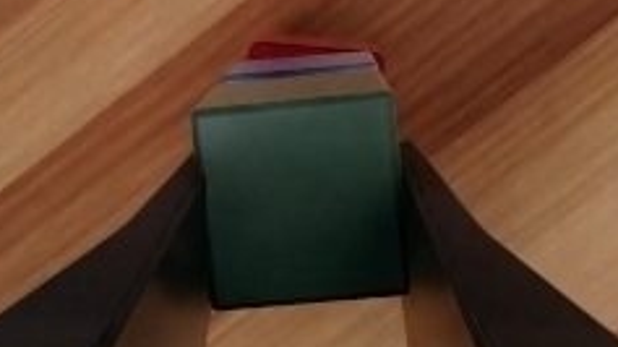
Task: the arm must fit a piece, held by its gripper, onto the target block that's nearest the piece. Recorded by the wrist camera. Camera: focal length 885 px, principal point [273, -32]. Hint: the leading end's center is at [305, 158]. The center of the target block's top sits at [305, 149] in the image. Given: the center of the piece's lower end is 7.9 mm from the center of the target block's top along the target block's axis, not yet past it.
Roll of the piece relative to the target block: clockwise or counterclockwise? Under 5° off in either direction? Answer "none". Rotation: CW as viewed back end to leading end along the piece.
none

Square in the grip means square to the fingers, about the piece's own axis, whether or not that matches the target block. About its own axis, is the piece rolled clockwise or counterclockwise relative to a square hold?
counterclockwise

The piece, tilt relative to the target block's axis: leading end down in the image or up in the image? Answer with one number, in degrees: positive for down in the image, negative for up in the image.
-1

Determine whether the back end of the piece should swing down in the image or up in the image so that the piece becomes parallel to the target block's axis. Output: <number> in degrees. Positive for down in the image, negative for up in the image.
-1

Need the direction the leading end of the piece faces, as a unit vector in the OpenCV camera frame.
[0.05, 0.00, 1.00]

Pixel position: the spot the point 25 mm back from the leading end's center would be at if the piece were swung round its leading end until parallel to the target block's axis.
[300, 193]

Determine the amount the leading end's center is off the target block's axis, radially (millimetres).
0.2 mm
